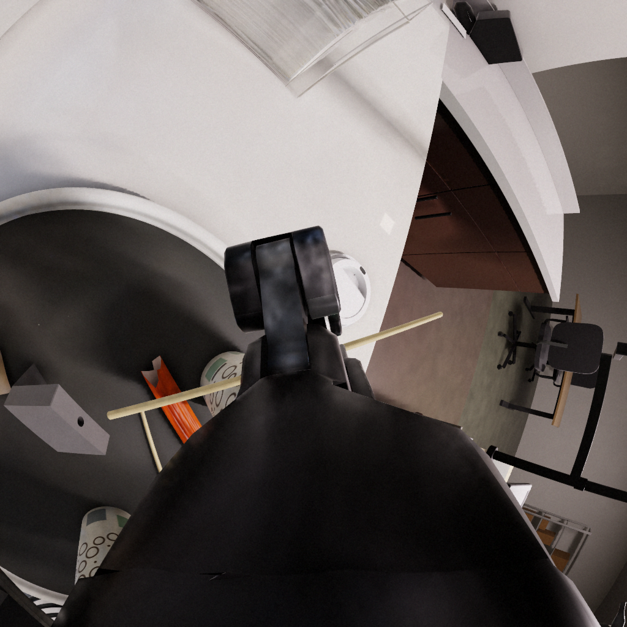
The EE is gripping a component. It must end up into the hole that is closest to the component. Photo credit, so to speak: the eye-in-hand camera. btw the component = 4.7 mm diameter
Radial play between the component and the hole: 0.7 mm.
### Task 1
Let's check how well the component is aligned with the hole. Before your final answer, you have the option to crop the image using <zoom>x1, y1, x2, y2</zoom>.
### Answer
<zoom>60, 370, 160, 470</zoom>
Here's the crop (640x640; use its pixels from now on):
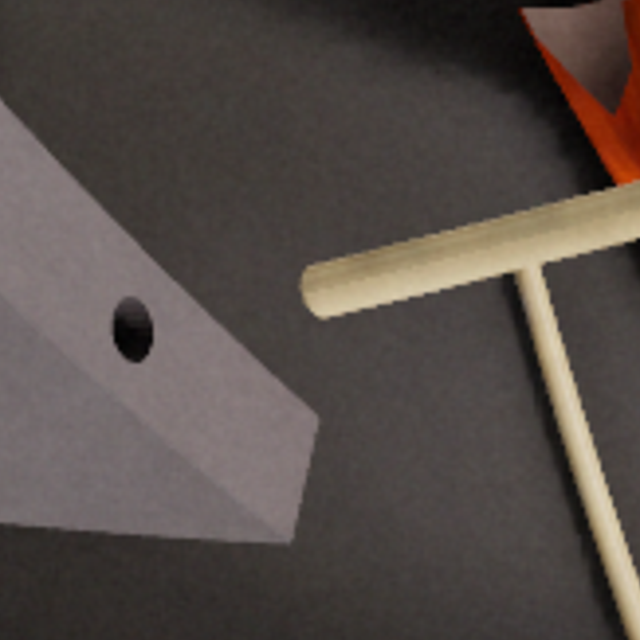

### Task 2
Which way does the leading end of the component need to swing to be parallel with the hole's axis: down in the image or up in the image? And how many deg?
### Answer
Up, 11°

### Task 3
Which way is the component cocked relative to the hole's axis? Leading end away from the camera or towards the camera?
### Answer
Towards

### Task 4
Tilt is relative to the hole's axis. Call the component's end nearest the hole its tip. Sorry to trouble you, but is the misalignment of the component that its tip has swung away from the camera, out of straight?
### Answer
No

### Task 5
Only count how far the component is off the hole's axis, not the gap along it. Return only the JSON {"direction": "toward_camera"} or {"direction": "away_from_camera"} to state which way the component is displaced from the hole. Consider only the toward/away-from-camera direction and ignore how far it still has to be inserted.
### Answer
{"direction": "away_from_camera"}

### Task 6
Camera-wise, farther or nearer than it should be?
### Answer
Farther

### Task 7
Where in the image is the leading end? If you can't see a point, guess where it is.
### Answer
(311, 293)

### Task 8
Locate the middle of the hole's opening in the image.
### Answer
(132, 329)

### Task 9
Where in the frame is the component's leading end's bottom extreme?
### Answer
(317, 319)

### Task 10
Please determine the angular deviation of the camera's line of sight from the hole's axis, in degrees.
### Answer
48°

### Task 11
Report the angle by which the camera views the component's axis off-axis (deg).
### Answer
64°

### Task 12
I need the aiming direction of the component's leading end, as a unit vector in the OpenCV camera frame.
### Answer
[-0.93, 0.26, -0.26]

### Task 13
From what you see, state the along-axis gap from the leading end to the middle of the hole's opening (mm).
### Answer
21.5 mm

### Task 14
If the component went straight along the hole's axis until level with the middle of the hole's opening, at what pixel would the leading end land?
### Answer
(139, 295)

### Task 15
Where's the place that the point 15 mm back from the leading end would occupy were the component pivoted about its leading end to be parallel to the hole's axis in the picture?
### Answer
(444, 289)
